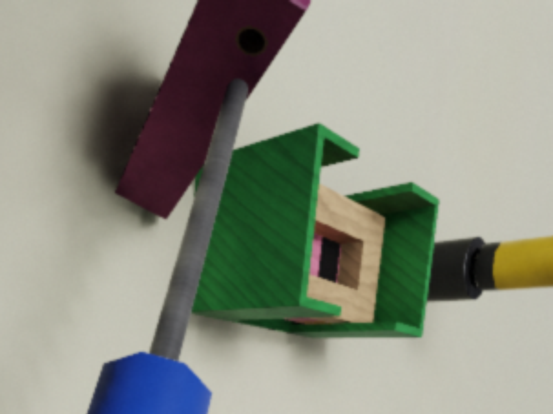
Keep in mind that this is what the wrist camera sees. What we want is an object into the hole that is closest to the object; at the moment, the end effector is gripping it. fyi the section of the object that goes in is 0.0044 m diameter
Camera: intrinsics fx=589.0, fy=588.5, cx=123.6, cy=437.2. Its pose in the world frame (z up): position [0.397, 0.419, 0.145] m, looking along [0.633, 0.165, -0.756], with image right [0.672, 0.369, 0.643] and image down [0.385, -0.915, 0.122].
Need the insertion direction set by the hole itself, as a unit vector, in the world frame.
[0.00, 1.00, 0.00]

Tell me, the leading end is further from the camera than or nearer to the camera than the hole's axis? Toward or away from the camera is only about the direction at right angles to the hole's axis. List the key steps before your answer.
Leading end at (238, 85), hole at (251, 41)
Gap along the axis ≈ 1.5 mm
Pushed straight in, it lands at (241, 79)
Its miss has a component of 38.8 px further from the camera
Scale that way ≈ 4.21 px/mm
Offset = 38.8 / 4.21 = 9.2 mm
Answer: Further

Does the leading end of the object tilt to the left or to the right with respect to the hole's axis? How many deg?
Left, 4°

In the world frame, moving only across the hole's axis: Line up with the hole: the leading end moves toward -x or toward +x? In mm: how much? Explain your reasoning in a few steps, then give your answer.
Move to the right ≈ -1.0 mm, along [0.80, 0.00, 0.60]
Move further from the camera ≈ -9.2 mm, along [0.60, 0.00, -0.80]
x: -1.0 × 0.8 + -9.2 × 0.6 = -6.3 mm
Answer: -x, 6.3 mm

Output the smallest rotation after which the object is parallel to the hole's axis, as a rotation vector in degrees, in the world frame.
[19, 0, 9]

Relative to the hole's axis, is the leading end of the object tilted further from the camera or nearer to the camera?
Further

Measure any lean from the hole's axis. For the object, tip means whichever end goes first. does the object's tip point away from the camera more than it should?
yes

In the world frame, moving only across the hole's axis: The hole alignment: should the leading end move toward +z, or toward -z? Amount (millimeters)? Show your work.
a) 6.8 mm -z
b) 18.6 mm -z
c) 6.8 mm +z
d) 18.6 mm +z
Move to the right ≈ -1.0 mm, along [0.80, 0.00, 0.60]
Move further from the camera ≈ -9.2 mm, along [0.60, 0.00, -0.80]
z: -1.0 × 0.6 + -9.2 × -0.8 = 6.8 mm
Answer: c
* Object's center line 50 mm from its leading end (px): (192, 252)
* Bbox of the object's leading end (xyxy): [228, 74, 248, 95]
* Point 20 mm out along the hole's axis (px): (214, 129)
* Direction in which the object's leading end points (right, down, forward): [0.24, -0.83, 0.49]
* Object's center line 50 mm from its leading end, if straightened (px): (149, 300)
